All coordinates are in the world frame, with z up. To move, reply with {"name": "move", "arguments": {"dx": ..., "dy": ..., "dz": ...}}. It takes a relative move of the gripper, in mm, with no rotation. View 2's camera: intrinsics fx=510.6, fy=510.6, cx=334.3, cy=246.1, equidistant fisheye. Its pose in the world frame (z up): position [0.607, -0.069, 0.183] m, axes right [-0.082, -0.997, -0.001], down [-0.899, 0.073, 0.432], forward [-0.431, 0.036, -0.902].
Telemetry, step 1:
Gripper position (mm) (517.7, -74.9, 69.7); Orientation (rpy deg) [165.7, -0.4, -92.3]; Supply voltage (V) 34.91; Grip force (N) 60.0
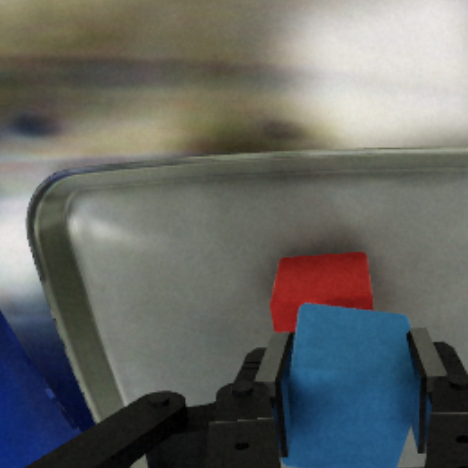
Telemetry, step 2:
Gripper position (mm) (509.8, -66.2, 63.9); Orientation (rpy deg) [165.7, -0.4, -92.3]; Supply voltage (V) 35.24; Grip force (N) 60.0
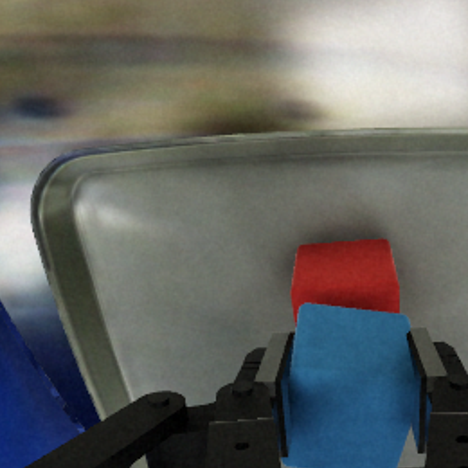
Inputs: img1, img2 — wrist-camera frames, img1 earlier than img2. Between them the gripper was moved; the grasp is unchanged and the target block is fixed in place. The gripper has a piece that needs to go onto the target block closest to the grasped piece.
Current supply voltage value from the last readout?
35.24 V

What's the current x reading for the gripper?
509.8

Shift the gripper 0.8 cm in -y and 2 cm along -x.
{"name": "move", "arguments": {"dx": -20.0, "dy": -8.0, "dz": 0.0}}

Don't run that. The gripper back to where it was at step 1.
{"name": "move", "arguments": {"dx": 7.9, "dy": -8.7, "dz": 5.8}}

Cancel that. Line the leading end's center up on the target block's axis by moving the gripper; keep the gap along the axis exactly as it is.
{"name": "move", "arguments": {"dx": -0.2, "dy": -0.8, "dz": 0.0}}
